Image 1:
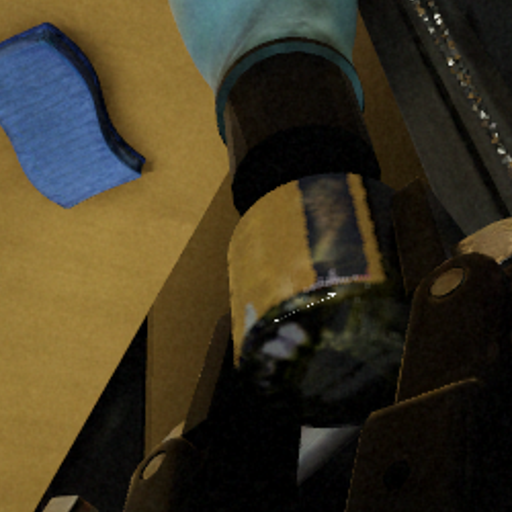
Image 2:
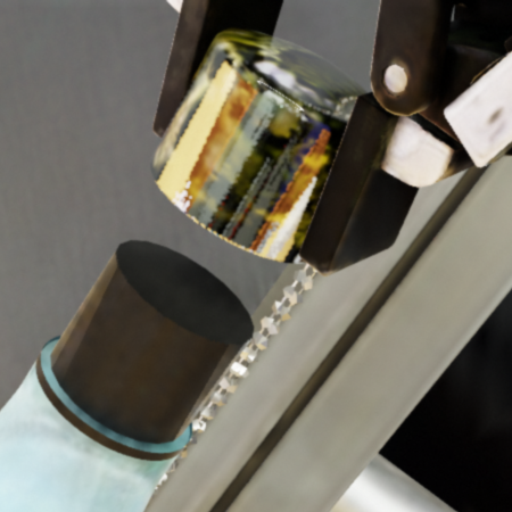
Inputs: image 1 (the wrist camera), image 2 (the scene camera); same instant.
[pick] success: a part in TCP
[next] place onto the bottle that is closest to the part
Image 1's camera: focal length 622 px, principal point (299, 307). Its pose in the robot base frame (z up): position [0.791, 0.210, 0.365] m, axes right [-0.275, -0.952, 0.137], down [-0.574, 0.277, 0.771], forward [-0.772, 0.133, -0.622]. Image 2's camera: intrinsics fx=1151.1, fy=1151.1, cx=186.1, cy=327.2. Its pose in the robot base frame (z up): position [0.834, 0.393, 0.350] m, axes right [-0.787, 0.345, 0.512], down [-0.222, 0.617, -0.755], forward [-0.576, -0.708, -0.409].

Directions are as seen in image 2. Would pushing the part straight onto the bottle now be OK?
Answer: Not yet. Swing the part's rear end 3.0° to the right and 2.5° away from the viewer, pivoting on its leading end. Shift the part 1.0 mm to the right. Then push it straight on.
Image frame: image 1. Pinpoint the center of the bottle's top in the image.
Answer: (307, 188)
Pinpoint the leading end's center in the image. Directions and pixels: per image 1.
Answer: (324, 252)
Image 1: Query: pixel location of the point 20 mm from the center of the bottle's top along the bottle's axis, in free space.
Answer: (321, 252)
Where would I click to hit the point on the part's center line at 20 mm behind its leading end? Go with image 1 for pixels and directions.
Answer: (341, 327)
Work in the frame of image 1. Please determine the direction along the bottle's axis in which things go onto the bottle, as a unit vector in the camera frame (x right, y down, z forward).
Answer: [-0.14, -0.77, 0.62]
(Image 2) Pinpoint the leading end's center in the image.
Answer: (236, 206)
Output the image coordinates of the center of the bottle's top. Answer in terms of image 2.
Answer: (186, 290)
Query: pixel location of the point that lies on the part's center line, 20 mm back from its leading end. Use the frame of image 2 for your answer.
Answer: (285, 122)
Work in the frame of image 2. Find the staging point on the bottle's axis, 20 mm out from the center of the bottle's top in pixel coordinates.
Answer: (237, 213)
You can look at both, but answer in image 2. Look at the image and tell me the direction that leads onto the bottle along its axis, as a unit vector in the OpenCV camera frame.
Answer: [-0.51, 0.76, 0.41]
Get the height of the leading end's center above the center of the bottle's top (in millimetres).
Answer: 20.9
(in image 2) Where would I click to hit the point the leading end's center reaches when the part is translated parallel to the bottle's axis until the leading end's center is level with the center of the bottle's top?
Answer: (182, 287)
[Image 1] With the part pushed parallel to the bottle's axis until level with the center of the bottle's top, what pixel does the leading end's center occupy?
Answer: (309, 185)
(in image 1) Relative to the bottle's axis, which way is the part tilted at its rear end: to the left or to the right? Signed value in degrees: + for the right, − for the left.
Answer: -0.5
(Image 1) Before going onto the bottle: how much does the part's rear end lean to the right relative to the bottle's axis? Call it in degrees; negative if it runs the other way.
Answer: -0.5
